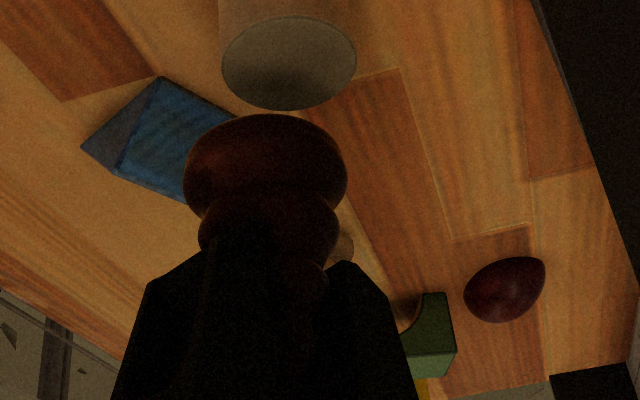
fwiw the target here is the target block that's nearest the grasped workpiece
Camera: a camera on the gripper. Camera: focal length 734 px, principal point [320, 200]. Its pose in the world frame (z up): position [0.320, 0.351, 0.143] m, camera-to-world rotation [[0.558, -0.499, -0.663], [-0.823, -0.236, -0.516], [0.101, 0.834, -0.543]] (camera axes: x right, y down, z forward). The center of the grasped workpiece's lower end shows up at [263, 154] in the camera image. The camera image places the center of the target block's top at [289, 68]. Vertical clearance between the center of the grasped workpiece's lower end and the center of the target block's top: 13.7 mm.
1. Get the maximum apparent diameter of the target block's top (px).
138
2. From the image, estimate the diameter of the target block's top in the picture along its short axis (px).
95
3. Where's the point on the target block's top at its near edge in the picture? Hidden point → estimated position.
[286, 16]
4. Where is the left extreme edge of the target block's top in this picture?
[220, 74]
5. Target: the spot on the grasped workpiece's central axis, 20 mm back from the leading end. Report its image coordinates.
[269, 236]
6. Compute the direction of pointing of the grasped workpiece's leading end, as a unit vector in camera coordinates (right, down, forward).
[-0.10, -0.83, 0.54]
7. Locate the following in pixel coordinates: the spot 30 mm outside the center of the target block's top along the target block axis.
[302, 187]
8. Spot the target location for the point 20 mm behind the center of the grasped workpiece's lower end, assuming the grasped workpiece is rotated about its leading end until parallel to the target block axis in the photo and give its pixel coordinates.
[269, 236]
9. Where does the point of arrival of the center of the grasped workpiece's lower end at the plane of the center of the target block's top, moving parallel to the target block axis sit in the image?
[260, 104]
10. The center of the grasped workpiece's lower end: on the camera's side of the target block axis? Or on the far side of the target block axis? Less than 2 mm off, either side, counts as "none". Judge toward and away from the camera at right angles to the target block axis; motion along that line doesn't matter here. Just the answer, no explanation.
far side
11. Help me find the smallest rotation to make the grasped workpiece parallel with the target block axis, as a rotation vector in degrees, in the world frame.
[0, 0, 0]
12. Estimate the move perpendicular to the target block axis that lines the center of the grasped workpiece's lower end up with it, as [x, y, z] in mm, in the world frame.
[12.5, 0.2, 0.0]
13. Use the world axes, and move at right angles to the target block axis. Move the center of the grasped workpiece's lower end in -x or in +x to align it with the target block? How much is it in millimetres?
13 mm +x
